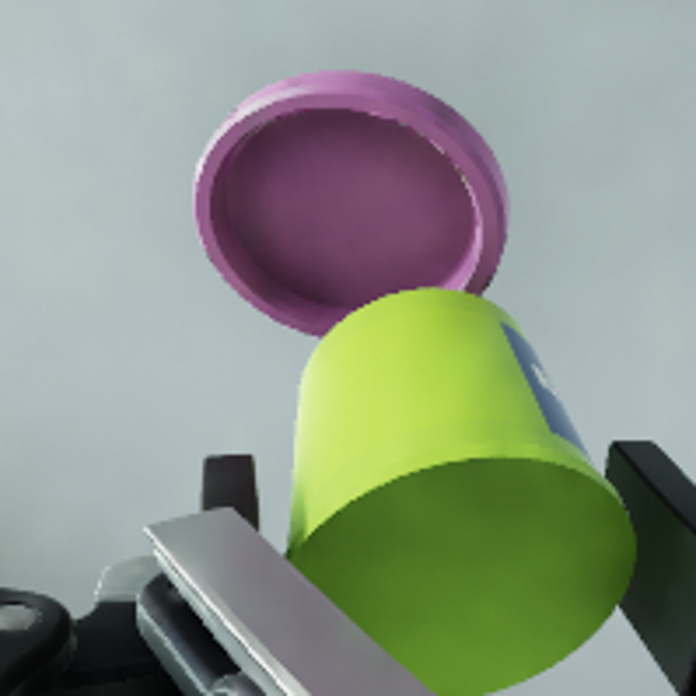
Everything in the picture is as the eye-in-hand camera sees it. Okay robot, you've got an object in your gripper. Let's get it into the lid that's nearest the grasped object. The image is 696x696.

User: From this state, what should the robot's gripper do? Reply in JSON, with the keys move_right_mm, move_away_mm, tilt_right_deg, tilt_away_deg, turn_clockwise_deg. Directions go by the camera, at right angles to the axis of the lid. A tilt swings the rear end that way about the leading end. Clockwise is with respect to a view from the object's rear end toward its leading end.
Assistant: {"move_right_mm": -19.4, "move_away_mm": -18.1, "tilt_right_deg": -18, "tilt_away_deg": 12, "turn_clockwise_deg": 0}
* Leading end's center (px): (416,381)
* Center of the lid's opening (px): (342,225)
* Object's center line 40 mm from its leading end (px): (462,553)
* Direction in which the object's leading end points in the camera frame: [-0.01, -0.45, 0.89]
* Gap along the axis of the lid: 8 mm
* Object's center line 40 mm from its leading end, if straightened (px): (356,570)
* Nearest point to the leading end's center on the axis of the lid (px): (329,254)
